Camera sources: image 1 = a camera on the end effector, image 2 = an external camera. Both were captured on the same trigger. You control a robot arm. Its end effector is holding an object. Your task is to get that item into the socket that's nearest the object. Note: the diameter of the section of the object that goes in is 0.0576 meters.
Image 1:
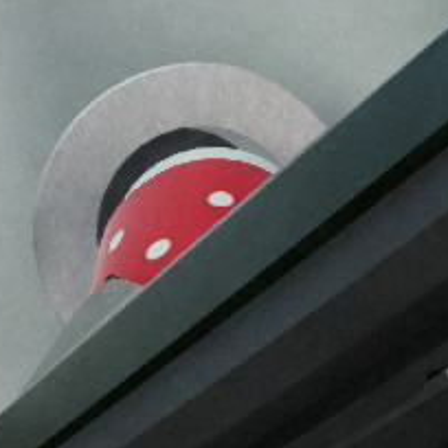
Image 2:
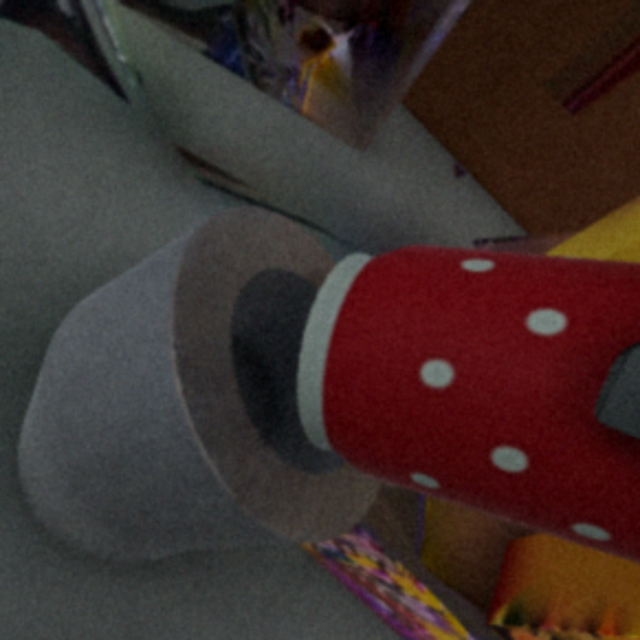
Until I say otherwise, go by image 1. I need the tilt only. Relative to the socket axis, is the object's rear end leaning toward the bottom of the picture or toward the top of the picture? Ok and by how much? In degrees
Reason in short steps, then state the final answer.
Leading end at (214, 236)
10 mm back along its center line: (214, 257)
If it were straight, that would be at (221, 241)
The difference has a component of 16.6 px toward the bottom of the picture
At about 3.95 px/mm, that's 16.6 / 3.95 = 4.2 mm
Its rear end leans asin(4.2 / 10) = 25° that way, so its leading end points toward the top of the picture
Answer: 25° down

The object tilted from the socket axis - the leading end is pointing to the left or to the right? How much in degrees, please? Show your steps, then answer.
Leading end at (214, 236)
10 mm back along its center line: (214, 257)
If it were straight, that would be at (221, 241)
The difference has a component of 6.1 px to the left
At about 3.92 px/mm, that's 6.1 / 3.92 = 1.6 mm
Its rear end leans asin(1.6 / 10) = 9° that way, so its leading end points to the right
Answer: 9° right
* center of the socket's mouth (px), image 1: (202, 231)
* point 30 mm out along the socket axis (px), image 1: (222, 244)
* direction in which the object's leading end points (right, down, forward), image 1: [-0.04, -0.51, 0.86]
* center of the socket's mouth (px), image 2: (306, 370)
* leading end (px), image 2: (348, 355)
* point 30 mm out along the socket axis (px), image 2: (402, 339)
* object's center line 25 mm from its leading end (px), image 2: (440, 374)
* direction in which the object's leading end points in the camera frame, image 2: [-0.84, -0.24, 0.48]
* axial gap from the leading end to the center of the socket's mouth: 13.6 mm
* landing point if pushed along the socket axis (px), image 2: (307, 368)
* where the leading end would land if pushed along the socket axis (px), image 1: (205, 231)

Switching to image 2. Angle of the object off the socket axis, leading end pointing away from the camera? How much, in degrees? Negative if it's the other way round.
-2

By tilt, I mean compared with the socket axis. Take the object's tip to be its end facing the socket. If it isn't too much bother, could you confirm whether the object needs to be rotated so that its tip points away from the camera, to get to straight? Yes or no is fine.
Yes
